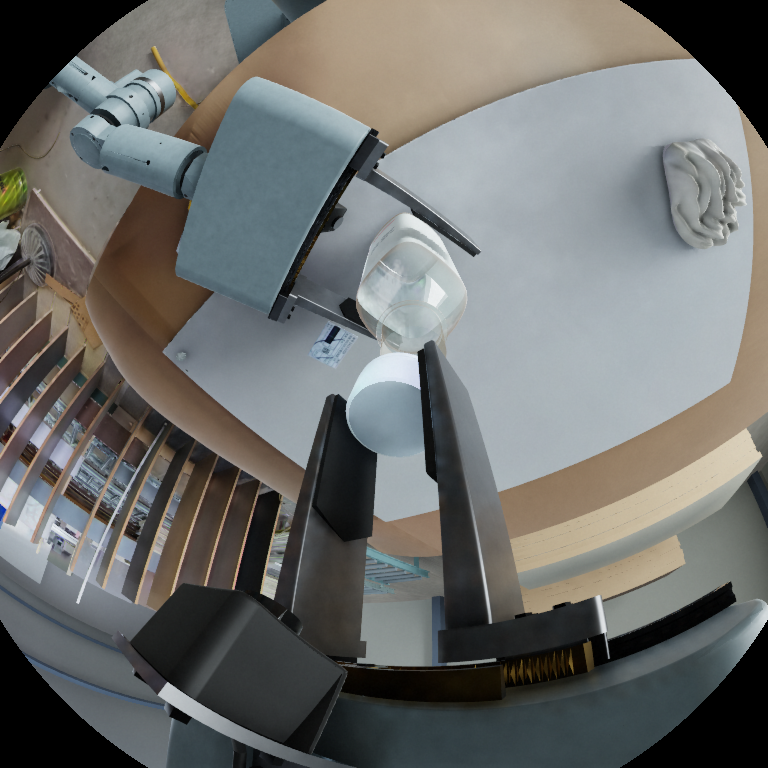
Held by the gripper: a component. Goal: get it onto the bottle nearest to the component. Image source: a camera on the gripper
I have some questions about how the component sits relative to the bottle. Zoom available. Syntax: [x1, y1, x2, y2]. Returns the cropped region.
[320, 300, 490, 470]
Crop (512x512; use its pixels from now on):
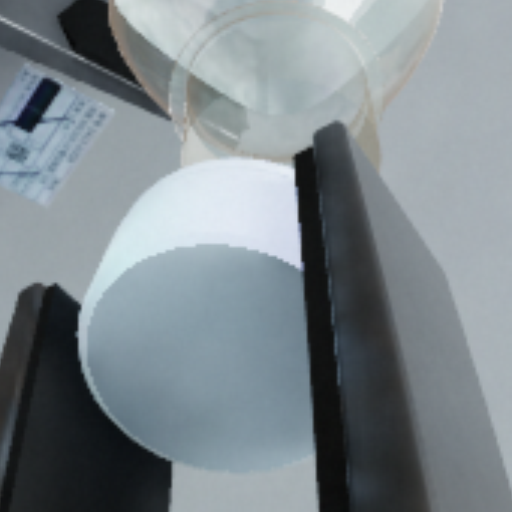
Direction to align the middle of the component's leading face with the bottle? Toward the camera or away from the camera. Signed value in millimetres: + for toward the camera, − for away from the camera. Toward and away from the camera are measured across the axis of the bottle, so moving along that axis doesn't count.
-1
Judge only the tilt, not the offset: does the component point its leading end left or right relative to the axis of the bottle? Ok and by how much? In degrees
7° right
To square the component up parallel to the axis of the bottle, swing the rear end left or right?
right
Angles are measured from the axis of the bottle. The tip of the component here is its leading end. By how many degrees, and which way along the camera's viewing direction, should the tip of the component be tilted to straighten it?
13° toward the camera
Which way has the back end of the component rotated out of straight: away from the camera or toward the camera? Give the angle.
Toward the camera, 13°
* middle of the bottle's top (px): (281, 164)
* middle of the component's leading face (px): (243, 281)
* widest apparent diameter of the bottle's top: 200 px
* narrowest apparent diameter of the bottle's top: 160 px
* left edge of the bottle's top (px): (181, 167)
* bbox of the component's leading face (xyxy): [113, 158, 377, 387]
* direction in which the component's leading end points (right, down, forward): [0.17, -0.49, 0.86]
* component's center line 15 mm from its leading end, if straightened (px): (243, 362)
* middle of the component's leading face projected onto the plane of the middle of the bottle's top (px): (243, 158)
